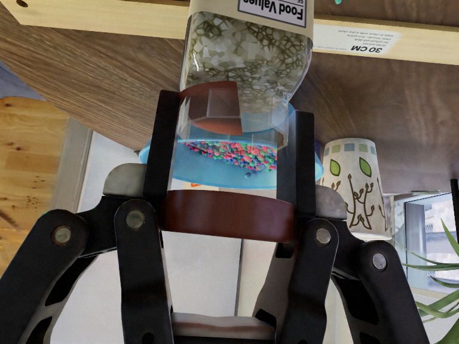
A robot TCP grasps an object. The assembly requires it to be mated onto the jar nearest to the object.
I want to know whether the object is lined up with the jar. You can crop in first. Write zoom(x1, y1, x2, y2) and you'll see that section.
zoom(140, 100, 350, 310)
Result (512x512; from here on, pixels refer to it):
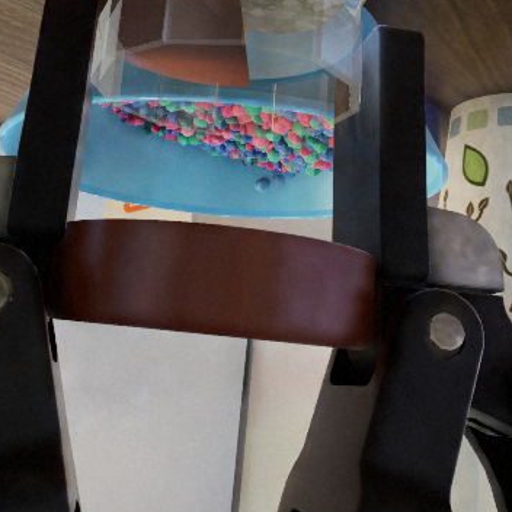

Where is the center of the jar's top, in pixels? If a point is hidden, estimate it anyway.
[226, 95]

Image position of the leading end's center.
[214, 246]

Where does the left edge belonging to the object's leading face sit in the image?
[56, 230]

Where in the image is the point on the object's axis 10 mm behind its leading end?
[207, 317]

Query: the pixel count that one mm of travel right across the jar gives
7.0

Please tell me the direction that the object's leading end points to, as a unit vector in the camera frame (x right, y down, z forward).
[0.09, -0.97, 0.21]

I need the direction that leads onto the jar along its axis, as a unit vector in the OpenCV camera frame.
[0.08, -0.97, 0.24]

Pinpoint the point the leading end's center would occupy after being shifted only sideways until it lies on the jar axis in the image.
[213, 242]

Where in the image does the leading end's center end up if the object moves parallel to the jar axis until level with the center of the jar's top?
[226, 103]

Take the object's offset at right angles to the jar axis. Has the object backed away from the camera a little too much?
Yes

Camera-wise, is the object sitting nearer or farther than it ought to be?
farther

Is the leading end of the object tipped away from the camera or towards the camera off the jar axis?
Towards

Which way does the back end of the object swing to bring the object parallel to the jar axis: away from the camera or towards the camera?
Towards
